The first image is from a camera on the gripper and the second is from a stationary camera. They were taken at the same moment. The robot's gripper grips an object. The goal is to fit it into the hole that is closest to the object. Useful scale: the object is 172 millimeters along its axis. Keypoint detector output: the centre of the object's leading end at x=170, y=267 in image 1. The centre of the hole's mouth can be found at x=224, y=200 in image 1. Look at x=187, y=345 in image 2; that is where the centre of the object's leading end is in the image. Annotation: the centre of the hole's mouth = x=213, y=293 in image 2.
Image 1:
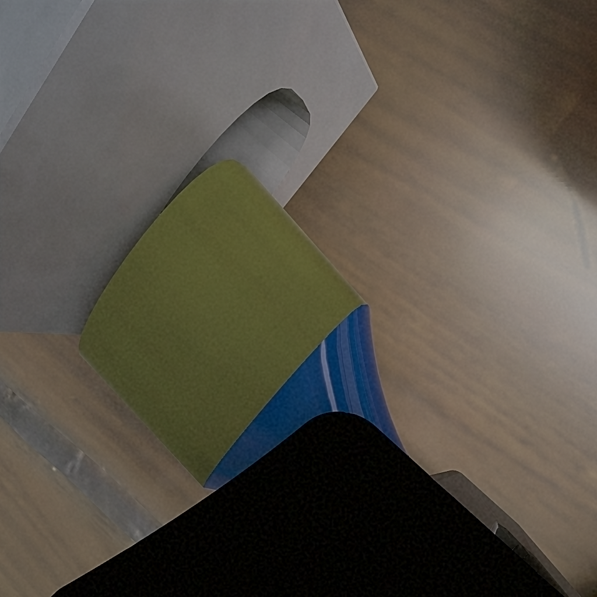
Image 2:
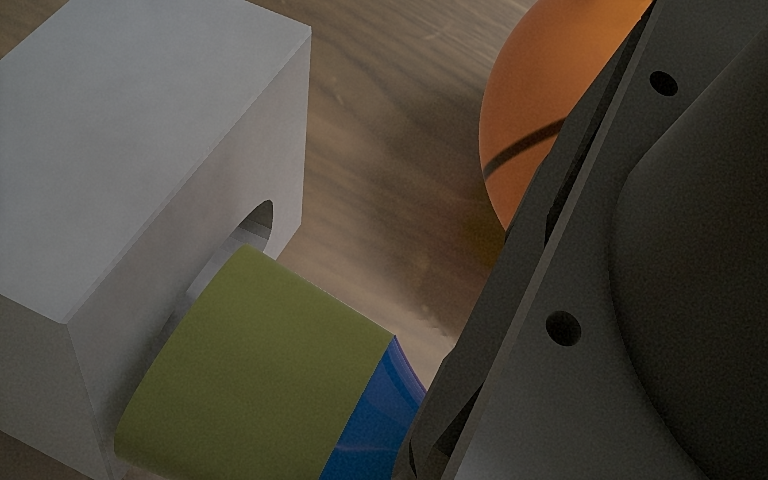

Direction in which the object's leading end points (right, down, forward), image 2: [-0.90, -0.41, 0.12]
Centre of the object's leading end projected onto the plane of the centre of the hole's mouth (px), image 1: x=158, y=254

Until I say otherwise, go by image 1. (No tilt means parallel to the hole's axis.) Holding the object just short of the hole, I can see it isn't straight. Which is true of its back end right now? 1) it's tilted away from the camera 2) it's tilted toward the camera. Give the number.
1

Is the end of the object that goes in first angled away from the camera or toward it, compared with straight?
toward

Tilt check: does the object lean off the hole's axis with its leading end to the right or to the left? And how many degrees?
Left, 2°
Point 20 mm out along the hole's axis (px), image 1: x=280, y=254
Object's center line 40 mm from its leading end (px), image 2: x=358, y=428
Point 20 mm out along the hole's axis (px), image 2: x=291, y=329
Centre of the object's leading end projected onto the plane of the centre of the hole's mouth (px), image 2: x=168, y=335
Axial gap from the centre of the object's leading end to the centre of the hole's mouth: 4.8 mm

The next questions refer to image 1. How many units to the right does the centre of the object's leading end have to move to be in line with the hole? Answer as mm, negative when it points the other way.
18.8

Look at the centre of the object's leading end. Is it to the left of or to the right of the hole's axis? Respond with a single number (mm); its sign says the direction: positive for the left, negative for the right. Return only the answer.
18.8

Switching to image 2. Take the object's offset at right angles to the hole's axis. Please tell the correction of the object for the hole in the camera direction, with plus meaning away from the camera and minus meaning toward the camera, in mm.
+14.1 mm

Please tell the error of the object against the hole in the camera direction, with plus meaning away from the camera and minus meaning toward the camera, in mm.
-14.1 mm

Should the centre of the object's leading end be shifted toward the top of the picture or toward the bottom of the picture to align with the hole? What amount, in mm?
Up, 12.5 mm

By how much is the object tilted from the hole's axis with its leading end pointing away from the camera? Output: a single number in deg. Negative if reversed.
-4

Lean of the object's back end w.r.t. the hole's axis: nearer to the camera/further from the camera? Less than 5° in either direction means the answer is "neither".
neither
